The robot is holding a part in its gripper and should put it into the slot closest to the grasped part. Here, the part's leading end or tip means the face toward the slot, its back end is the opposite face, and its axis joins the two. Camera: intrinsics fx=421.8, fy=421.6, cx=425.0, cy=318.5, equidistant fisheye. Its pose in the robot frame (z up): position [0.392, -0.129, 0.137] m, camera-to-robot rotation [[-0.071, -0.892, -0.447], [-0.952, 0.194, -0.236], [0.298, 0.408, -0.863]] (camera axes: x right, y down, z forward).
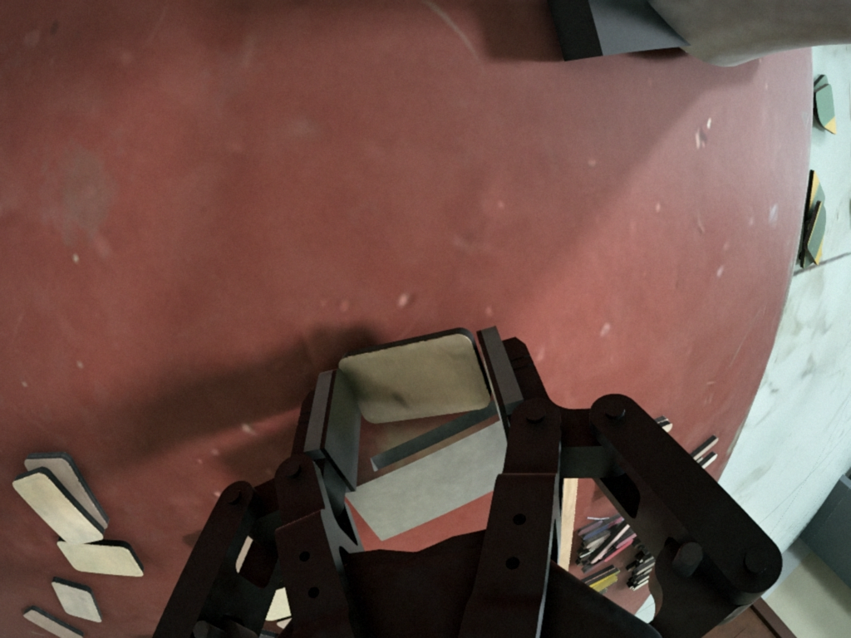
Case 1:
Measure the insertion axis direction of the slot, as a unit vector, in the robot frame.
[-0.97, -0.25, 0.00]
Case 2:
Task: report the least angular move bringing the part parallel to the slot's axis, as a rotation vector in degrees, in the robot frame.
[2, -9, 1]
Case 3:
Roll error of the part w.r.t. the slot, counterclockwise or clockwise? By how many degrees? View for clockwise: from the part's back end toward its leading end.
29 degrees clockwise
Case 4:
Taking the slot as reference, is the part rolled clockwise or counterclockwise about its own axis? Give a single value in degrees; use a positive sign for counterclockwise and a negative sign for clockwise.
-29
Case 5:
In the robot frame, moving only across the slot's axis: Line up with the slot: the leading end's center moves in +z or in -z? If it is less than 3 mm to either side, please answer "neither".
+z
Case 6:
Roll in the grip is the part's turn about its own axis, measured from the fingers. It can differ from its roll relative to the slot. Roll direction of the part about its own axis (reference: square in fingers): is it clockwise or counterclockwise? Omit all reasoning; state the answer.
Clockwise
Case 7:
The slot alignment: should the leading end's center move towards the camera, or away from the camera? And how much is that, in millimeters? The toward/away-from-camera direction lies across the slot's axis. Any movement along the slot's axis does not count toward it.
7.2 mm towards
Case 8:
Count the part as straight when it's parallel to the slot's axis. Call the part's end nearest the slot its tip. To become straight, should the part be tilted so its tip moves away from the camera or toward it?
It should be tilted so its tip moves away from the camera.
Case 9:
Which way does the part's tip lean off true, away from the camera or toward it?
Toward
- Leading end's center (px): (428,412)
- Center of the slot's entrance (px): (437,434)
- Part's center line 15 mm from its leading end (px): (413,378)
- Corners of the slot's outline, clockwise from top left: (370,457), (497,397), (506,409), (374,471)
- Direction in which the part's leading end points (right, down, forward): [0.34, 0.88, 0.35]
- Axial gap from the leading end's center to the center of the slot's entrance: 4.8 mm
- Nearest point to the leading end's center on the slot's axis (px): (433,425)
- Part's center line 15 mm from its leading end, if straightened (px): (414,381)
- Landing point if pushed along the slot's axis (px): (432,422)
